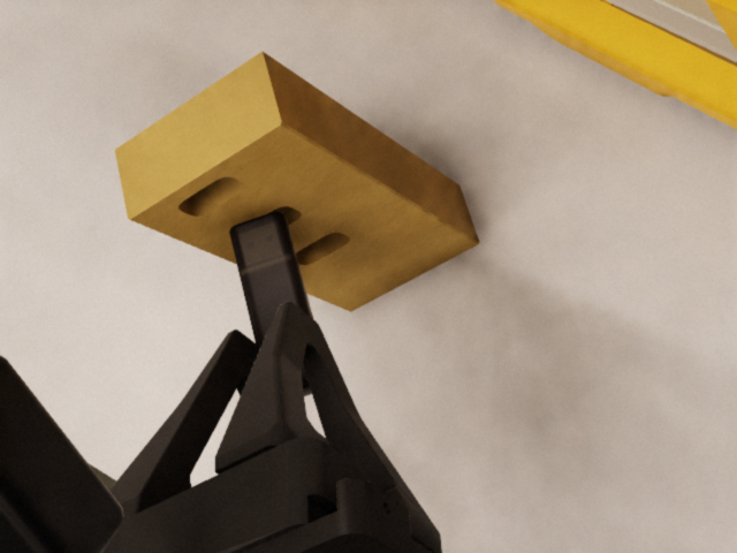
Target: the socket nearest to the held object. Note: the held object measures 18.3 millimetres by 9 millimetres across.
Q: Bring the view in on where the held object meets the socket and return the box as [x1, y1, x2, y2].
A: [150, 170, 350, 370]
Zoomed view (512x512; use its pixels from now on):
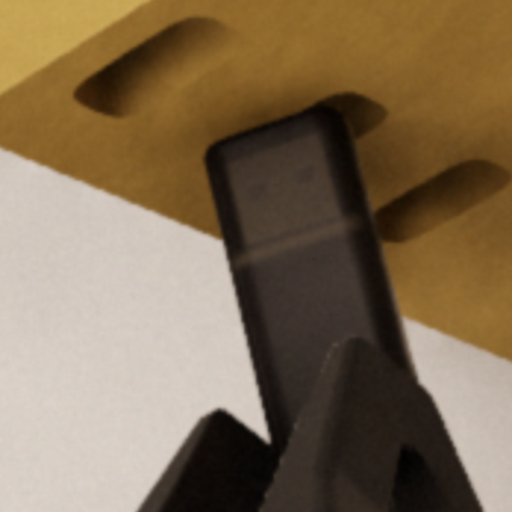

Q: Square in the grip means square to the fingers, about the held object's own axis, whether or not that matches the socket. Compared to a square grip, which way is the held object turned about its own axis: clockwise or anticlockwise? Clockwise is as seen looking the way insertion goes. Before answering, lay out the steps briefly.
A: Across its leading end, its midline runs from [205, 158] to [345, 111]
Square in the fingers, that would run from [219, 168] to [333, 100]
So it's rolled about 23° clockwise
Answer: Clockwise

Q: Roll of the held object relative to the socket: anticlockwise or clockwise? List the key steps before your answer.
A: Across its leading end, its midline runs from [205, 158] to [345, 111]
Matched to the socket, that would run from [218, 168] to [333, 100]
So it's rolled about 22° clockwise
Answer: Clockwise

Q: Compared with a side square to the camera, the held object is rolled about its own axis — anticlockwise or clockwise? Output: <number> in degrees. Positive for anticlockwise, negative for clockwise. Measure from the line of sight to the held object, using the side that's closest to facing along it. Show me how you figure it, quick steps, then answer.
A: Across its leading end, its midline runs from [205, 158] to [345, 111]
Square to the camera, that would run from [202, 152] to [348, 116]
So it's rolled about 9° anticlockwise
Answer: 9

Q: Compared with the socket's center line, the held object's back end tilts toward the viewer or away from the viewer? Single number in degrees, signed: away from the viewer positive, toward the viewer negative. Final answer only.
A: 1

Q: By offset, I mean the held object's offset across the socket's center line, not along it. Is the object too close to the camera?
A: Yes.

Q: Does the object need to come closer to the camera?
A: No.
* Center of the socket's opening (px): [306, 139]
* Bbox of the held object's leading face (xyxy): [202, 100, 348, 167]
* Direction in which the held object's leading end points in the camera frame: [-0.26, -0.87, 0.42]
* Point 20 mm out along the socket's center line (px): [342, 279]
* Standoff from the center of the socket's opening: 1.3 mm
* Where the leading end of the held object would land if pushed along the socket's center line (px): [273, 125]
